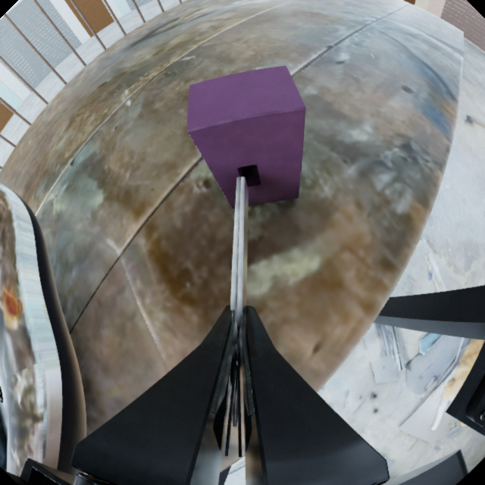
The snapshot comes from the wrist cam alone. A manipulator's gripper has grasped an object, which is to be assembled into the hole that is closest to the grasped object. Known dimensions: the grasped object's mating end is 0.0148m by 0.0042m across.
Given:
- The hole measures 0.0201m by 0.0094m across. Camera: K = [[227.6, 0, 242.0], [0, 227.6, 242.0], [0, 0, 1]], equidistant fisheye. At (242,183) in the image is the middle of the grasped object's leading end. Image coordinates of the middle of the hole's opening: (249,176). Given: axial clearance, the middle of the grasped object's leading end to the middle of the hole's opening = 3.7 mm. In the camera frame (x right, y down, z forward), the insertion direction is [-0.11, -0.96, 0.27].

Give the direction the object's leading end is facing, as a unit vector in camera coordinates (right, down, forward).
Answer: [0.03, -0.96, 0.26]

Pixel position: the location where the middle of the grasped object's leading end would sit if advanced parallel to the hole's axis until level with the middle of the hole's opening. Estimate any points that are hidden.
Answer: (242,177)

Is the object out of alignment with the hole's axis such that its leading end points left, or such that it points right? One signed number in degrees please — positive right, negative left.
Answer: 8

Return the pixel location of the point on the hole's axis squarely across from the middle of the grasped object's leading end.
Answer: (250,182)

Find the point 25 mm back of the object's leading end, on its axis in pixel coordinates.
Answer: (241,231)

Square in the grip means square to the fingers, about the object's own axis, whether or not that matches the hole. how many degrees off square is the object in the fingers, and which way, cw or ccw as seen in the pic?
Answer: 8° ccw

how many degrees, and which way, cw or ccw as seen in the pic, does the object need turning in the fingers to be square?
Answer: 8° cw

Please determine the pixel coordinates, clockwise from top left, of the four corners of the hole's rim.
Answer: (236,167), (256,164), (261,184), (244,187)
